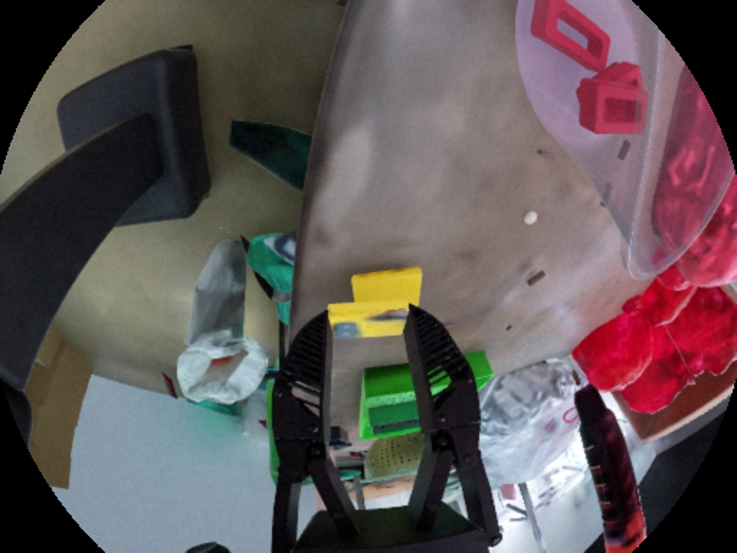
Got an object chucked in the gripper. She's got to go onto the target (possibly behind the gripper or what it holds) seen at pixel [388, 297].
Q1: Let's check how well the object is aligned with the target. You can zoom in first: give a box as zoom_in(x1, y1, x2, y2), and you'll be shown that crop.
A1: zoom_in(240, 190, 450, 400)
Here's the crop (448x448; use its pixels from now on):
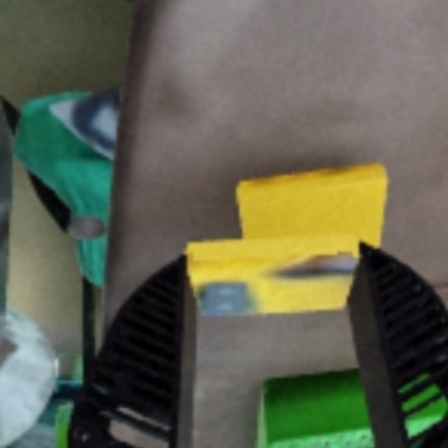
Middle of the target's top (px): (315, 228)
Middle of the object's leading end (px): (271, 266)
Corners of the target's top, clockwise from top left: (237, 199), (389, 177), (379, 251), (249, 272)
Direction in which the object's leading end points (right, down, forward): [-0.06, -0.82, 0.57]
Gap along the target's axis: 13.8 mm
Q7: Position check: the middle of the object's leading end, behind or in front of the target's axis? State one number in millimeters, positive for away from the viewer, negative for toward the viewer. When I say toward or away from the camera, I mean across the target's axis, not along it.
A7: -5.5
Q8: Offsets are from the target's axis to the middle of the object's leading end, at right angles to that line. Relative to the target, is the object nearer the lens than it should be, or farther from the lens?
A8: Nearer
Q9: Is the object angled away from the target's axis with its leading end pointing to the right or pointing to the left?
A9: Right
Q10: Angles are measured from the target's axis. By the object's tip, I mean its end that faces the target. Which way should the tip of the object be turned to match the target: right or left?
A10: Left
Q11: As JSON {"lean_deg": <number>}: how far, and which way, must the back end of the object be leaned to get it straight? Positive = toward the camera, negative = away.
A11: {"lean_deg": 9}
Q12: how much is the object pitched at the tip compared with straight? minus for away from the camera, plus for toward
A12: +9°
